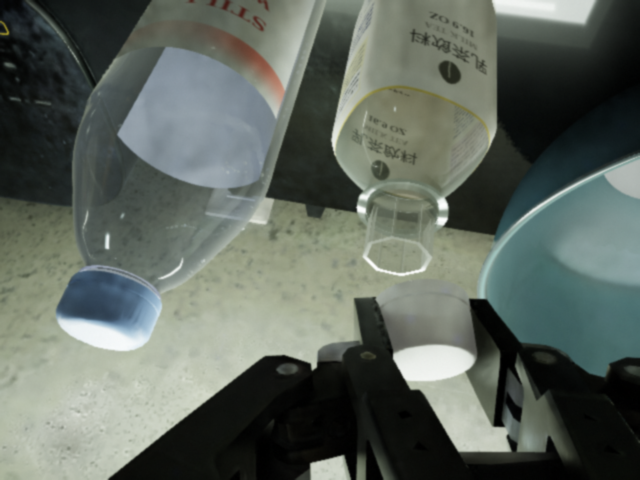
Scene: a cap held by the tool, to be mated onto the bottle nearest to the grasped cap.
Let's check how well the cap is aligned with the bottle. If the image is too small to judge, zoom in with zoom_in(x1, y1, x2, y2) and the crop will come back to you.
zoom_in(320, 180, 550, 410)
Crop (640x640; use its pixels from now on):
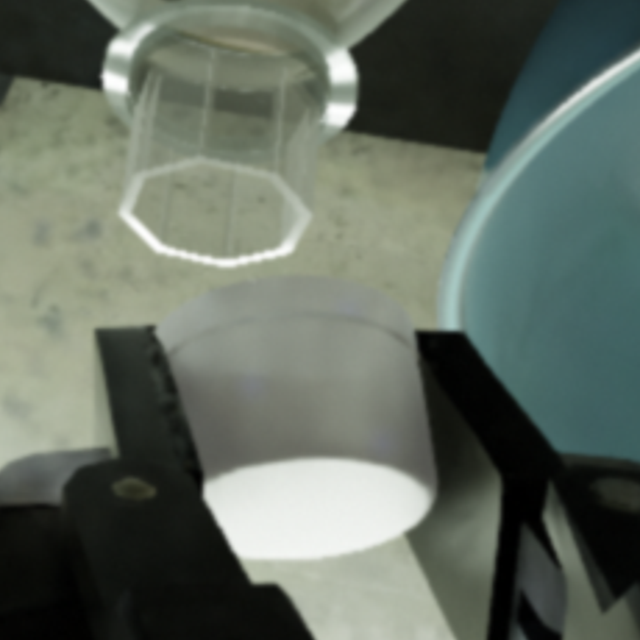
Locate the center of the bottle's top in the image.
x=213, y=214
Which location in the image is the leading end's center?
x=279, y=344
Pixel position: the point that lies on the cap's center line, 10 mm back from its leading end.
x=289, y=425
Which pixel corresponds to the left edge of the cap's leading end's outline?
x=148, y=348
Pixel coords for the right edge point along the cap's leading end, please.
x=412, y=339
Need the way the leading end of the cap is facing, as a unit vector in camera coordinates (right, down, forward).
[0.01, -0.80, 0.60]
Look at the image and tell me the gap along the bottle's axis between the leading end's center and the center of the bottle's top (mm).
20 mm
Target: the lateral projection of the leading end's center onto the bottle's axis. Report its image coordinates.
x=197, y=359
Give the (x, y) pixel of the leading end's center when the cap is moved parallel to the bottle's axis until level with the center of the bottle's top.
x=291, y=195
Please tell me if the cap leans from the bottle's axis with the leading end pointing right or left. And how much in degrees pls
left, 10°
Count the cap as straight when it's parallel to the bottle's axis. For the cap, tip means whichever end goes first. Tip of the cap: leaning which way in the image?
Left
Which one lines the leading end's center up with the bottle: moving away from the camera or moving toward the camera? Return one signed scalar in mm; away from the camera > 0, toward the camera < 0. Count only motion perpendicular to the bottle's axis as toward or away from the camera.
6
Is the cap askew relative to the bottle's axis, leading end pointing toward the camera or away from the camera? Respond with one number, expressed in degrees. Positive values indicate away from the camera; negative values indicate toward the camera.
1
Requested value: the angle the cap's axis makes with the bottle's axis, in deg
10°
